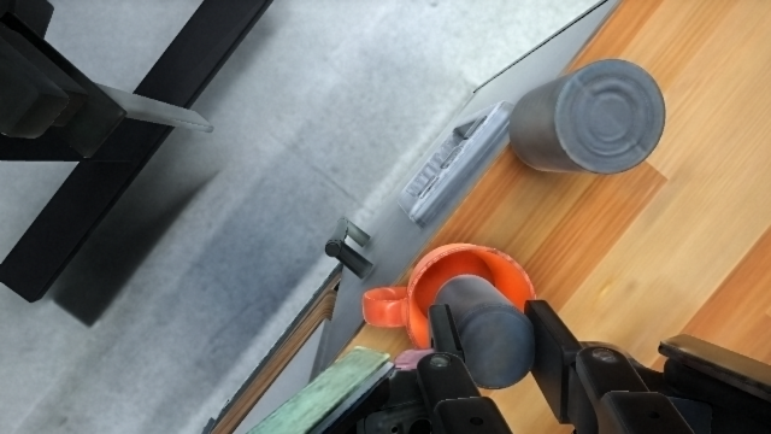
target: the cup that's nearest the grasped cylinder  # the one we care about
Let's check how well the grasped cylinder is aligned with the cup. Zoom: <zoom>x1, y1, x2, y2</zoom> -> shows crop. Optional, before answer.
<zoom>350, 140, 600, 390</zoom>
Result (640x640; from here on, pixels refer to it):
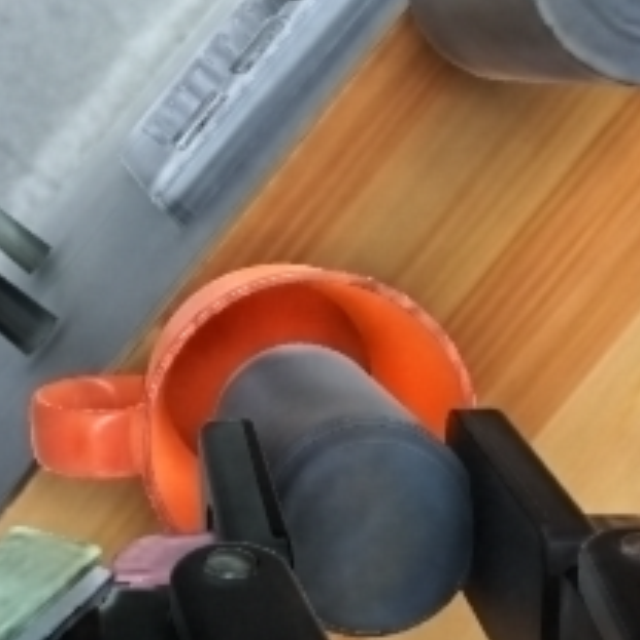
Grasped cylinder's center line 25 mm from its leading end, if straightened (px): x=335, y=478
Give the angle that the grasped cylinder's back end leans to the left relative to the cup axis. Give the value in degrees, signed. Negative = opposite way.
3
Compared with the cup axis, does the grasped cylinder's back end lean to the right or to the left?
Left
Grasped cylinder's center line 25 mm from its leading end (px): x=327, y=469
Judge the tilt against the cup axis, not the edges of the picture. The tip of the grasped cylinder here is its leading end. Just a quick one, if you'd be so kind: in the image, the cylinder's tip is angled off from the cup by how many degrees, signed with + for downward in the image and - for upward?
+3°
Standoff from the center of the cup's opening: 9 mm
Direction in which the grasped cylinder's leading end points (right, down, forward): [0.00, -0.05, 1.00]
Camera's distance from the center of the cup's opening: 22.4 cm
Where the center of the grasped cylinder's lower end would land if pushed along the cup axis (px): x=286, y=412
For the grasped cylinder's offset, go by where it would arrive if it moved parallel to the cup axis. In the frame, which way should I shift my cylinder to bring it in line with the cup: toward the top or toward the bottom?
bottom
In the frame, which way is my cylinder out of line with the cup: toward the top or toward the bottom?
top
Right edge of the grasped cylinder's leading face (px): x=385, y=428
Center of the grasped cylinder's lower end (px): x=298, y=428
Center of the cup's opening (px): x=310, y=438
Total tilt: 4°
